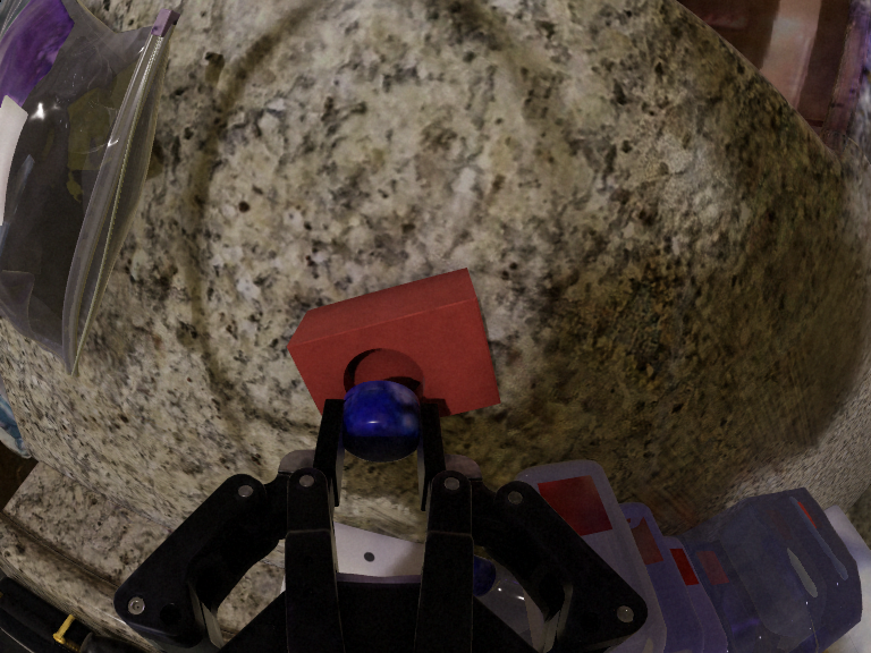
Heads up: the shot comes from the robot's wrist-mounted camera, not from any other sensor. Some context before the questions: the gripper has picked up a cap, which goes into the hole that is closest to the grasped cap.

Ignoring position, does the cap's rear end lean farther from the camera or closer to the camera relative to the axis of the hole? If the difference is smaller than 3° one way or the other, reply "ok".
farther

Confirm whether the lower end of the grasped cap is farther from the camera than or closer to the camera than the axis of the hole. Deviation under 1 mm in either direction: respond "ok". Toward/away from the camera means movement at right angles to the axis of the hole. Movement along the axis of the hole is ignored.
farther

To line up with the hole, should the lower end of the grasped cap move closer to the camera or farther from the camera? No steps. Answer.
closer

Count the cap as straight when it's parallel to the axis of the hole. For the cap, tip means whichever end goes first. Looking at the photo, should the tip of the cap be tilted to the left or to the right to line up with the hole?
To the right.

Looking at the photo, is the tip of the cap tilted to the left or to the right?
To the left.
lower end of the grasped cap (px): x=381, y=405
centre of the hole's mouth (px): x=383, y=383
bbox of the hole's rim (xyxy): [343, 348, 424, 415]
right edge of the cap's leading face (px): x=419, y=408
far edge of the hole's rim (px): x=379, y=415
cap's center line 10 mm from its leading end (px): x=380, y=426
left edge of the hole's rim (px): x=343, y=378
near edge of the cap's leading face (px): x=385, y=380
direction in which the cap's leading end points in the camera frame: [-0.06, -0.65, 0.76]
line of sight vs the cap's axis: 52°
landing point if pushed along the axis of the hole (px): x=383, y=390
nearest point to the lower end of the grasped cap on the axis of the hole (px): x=381, y=398
